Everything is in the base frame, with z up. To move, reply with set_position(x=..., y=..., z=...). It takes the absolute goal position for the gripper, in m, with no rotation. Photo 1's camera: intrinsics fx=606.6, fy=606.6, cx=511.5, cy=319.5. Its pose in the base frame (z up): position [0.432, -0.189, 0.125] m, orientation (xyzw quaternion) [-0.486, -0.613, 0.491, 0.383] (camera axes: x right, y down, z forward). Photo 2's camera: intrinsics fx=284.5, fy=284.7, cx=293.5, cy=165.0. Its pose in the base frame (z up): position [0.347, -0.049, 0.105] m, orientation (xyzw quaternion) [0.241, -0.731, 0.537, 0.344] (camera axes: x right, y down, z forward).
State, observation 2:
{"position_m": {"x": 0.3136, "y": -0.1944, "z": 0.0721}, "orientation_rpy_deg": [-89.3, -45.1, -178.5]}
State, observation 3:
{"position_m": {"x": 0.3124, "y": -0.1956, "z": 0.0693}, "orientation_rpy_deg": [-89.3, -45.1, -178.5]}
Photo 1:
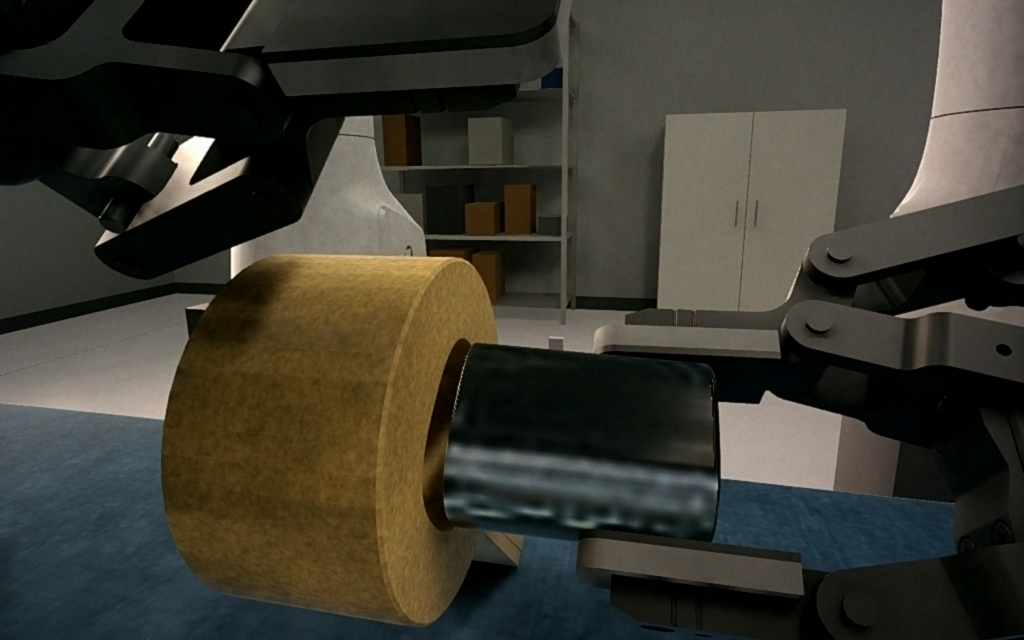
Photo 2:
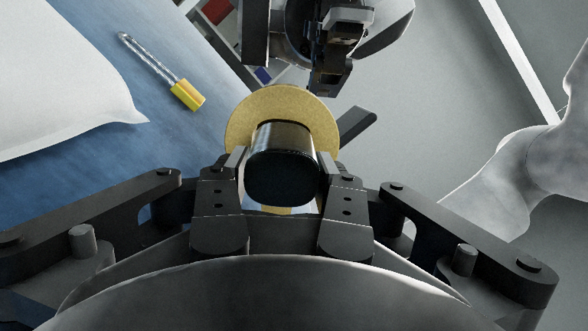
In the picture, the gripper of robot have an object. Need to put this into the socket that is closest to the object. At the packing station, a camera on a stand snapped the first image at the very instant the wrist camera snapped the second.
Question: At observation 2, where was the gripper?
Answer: {"x": 0.3136, "y": -0.1944, "z": 0.0721}
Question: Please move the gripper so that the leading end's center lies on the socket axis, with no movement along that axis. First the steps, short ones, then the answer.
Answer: Now at {"x": 0.3124, "y": -0.1956, "z": 0.0693}
Move by {"x": 0.0006, "y": 0.0000, "z": -0.0002}
x: 0.3124 + 0.0006 = 0.3130
y: -0.1956 + 0.0000 = -0.1956
z: 0.0693 - 0.0002 = 0.0691
So: set_position(x=0.3130, y=-0.1956, z=0.0691)
